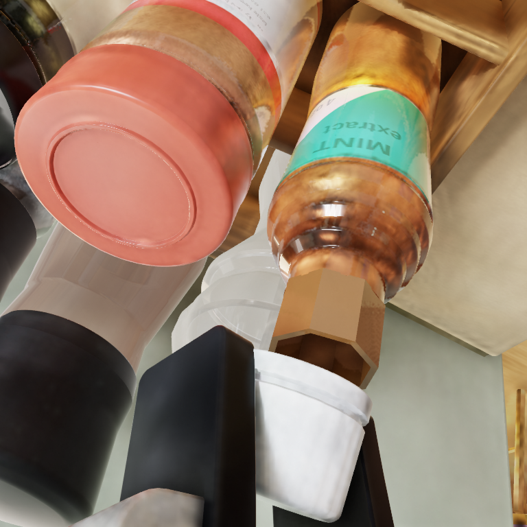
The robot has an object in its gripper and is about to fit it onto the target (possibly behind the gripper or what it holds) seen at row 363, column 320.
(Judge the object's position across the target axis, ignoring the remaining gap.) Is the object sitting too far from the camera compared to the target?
No
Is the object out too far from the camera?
No
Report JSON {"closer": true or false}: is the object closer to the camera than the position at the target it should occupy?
{"closer": true}
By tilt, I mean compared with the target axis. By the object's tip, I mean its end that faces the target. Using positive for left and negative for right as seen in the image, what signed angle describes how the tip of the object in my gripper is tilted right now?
-4°
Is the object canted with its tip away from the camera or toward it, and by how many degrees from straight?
Tip toward the camera, 16°
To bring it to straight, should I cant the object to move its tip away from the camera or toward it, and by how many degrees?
Tip away from the camera, 16°
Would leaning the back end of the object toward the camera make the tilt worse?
No
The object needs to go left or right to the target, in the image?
Right
